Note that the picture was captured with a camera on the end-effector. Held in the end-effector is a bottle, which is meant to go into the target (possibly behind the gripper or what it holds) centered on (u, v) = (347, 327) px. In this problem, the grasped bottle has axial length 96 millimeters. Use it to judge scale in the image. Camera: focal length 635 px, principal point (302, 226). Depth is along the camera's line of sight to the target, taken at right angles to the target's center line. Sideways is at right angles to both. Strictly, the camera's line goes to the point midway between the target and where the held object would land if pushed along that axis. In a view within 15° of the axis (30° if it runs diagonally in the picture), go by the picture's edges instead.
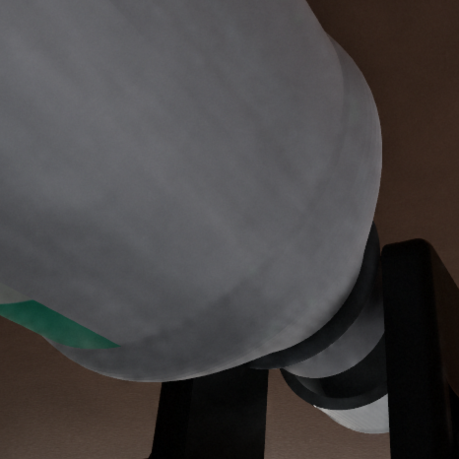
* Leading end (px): (326, 309)
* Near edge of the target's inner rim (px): (396, 371)
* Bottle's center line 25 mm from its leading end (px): (246, 235)
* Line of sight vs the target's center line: 34°
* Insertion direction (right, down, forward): [0.47, 0.50, 0.73]
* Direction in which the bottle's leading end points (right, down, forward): [0.46, 0.50, 0.73]
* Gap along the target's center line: 11.2 mm
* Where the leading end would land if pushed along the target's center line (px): (354, 334)
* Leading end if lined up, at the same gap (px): (319, 301)
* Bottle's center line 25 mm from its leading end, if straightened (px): (245, 235)

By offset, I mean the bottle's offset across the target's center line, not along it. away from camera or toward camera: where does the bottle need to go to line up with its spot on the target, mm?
away from camera, 2.0 mm
